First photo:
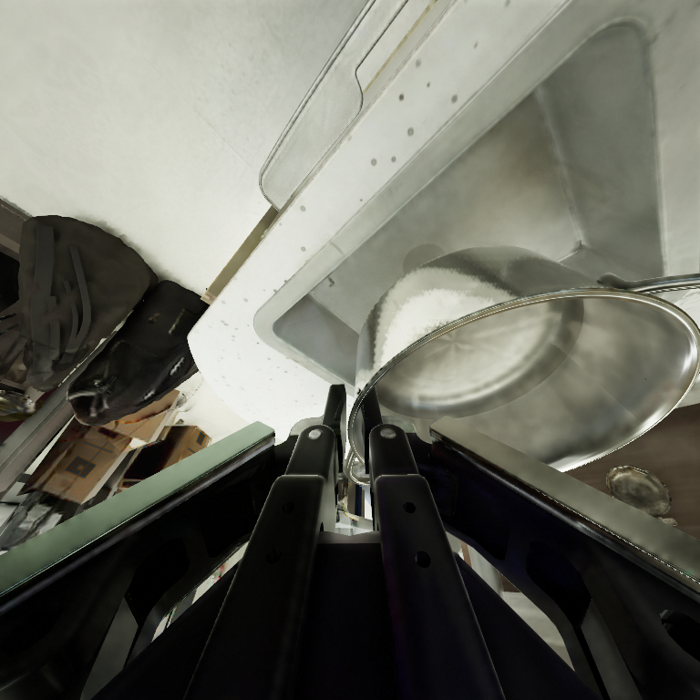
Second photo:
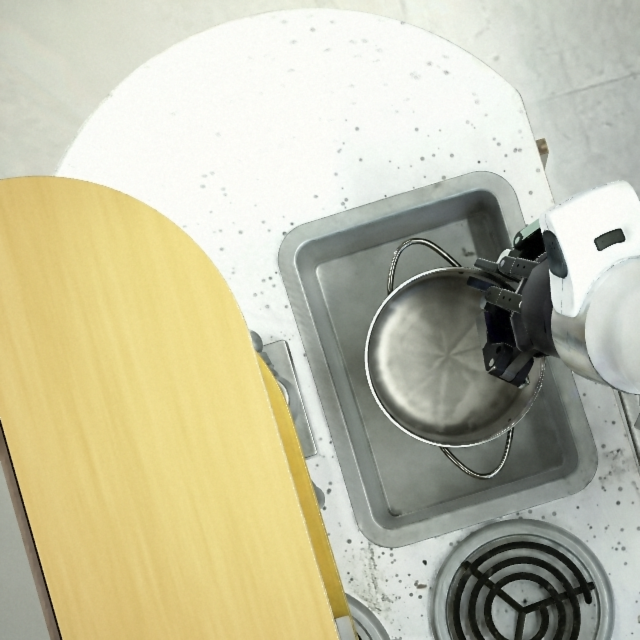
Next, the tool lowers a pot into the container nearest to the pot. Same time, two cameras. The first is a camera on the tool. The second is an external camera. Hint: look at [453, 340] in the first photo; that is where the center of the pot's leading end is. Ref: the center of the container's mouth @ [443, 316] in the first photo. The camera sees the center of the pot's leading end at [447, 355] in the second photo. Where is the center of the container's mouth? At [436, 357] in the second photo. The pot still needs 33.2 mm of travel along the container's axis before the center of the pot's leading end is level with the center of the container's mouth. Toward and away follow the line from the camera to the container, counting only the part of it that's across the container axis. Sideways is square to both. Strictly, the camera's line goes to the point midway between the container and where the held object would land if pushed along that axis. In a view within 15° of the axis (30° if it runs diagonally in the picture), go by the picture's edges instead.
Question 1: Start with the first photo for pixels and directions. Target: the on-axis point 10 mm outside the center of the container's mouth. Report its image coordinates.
[445, 325]

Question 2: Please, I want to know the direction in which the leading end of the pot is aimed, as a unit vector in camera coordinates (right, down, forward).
[-0.01, -0.65, 0.76]

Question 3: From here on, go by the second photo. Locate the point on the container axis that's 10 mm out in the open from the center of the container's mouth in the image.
[436, 356]

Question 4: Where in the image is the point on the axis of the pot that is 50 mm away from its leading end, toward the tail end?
[453, 357]

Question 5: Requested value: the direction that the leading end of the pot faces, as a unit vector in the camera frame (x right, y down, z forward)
[-0.03, -0.01, 1.00]

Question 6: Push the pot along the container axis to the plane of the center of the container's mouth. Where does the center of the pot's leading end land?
[448, 359]

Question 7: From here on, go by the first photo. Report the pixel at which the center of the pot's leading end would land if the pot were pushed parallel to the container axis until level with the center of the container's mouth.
[442, 306]

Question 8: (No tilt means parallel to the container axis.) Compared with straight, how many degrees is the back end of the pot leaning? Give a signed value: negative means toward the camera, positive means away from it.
-4.9°

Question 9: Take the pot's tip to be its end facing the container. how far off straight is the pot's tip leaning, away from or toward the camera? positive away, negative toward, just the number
+4.9°

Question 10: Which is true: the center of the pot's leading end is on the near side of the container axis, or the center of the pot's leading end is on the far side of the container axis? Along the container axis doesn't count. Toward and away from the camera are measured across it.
near side

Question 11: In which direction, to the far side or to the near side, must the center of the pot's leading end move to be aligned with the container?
far side

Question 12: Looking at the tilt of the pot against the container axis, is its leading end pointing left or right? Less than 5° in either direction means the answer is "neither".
left

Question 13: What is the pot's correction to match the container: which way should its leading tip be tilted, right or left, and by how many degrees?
Right, 6.5 degrees
